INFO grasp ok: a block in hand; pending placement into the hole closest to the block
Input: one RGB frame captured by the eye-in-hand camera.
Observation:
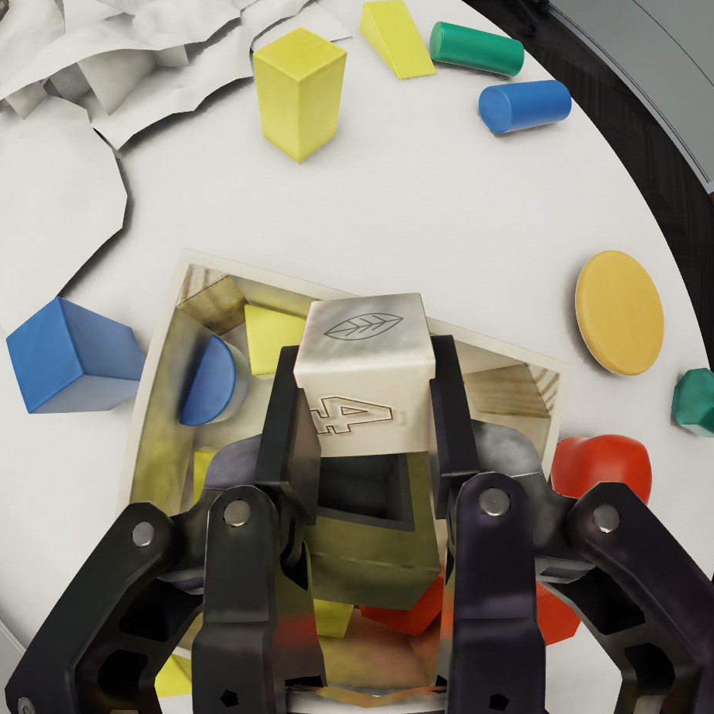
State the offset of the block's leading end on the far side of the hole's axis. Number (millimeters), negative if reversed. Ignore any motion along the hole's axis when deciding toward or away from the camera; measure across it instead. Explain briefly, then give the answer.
Leading end at (374, 414), hole at (352, 474)
Gap along the axis ≈ 25.6 mm
Pushed straight in, it lands at (352, 477)
Its miss has a component of 3.1 px to the near side
Scale that way ≈ 2.1 px/mm
Offset = 3.1 / 2.1 = 1.5 mm
Answer: -1.5

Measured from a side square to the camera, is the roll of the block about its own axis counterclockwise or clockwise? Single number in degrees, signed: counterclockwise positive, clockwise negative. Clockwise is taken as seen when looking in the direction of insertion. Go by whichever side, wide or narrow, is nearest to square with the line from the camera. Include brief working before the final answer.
Across its leading end, its midline runs from (323, 418) to (427, 410)
Square to the camera, that would run from (322, 420) to (426, 407)
So it's rolled about 4° clockwise
Answer: -4

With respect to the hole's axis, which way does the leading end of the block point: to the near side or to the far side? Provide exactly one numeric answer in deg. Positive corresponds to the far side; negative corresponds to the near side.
15

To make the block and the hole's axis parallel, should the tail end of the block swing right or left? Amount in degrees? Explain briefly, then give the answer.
Leading end at (374, 414)
20 mm back along its center line: (367, 358)
If it were straight, that would be at (396, 353)
The difference has a component of 25.0 px left
At about 3.98 px/mm, that's 25.0 / 3.98 = 6.3 mm
Its tail end leans asin(6.3 / 20) = 18° that way, so its leading end points right
Answer: 18° right

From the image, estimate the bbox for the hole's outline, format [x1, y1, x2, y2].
[294, 431, 403, 521]

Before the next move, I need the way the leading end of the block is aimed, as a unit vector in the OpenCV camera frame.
[0.09, 0.81, 0.58]
